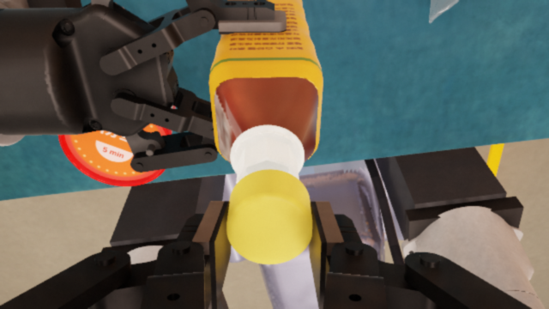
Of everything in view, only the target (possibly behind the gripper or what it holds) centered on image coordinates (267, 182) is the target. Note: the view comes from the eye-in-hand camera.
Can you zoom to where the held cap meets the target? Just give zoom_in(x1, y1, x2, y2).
zoom_in(210, 130, 350, 270)
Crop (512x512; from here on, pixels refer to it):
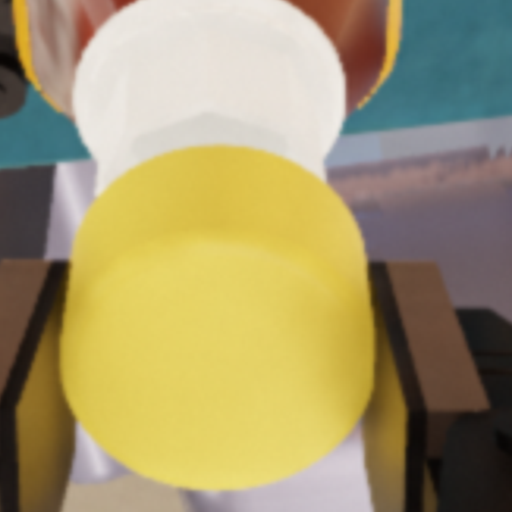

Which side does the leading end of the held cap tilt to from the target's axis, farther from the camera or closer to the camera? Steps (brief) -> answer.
Leading end at (218,272)
10 mm back along its center line: (218,328)
If it were straight, that would be at (219,340)
The difference has a component of 11.6 px closer to the camera
At about 7.23 px/mm, that's 11.6 / 7.23 = 1.6 mm
Its tail end leans asin(1.6 / 10) = 9° that way, so its leading end points farther from the camera
=> farther

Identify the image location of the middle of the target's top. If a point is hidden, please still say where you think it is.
(211,192)

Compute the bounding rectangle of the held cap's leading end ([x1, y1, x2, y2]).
[70, 144, 365, 391]

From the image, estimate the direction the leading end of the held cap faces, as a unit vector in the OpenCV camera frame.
[-0.01, -0.44, 0.90]

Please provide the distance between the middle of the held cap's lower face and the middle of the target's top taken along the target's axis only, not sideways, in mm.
13.4 mm

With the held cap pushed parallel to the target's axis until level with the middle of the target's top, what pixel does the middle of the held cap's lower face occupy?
(217,192)

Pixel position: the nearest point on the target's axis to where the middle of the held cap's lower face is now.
(211,272)
